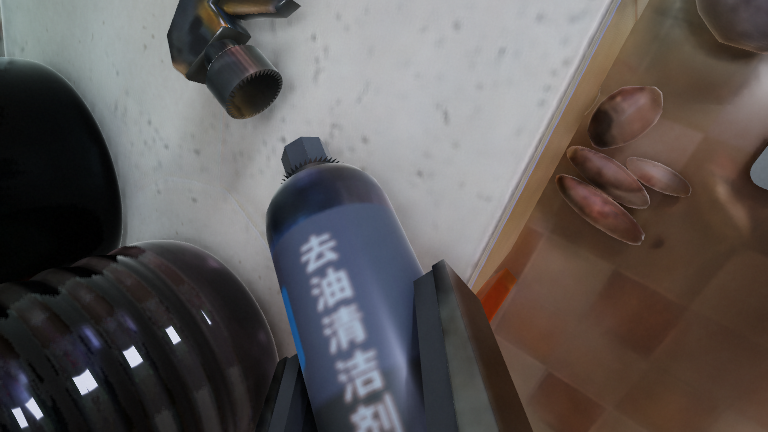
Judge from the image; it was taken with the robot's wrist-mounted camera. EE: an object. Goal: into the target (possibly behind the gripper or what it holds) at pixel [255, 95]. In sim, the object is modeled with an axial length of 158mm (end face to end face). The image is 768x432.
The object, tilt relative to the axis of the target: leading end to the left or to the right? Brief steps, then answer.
Leading end at (304, 153)
50 mm back along its center line: (339, 247)
If it were straight, that would be at (377, 240)
The difference has a component of 32.2 px to the left
At about 2.52 px/mm, that's 32.2 / 2.52 = 12.8 mm
Its rear end leans asin(12.8 / 50) = 15° that way, so its leading end points to the right
So: Right
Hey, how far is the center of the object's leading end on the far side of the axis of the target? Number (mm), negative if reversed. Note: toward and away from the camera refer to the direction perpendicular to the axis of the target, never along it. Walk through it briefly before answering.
Leading end at (304, 153), target at (255, 95)
Gap along the axis ≈ 36.2 mm
Pushed straight in, it lands at (255, 95)
Its miss has a component of 0.1 px nearer to the camera
Scale that way ≈ 1.28 px/mm
Offset = 0.1 / 1.28 = 0.1 mm
So: -0.1
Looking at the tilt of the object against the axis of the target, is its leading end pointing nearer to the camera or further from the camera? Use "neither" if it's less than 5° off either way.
Further
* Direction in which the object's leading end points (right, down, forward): [-0.36, -0.79, 0.50]
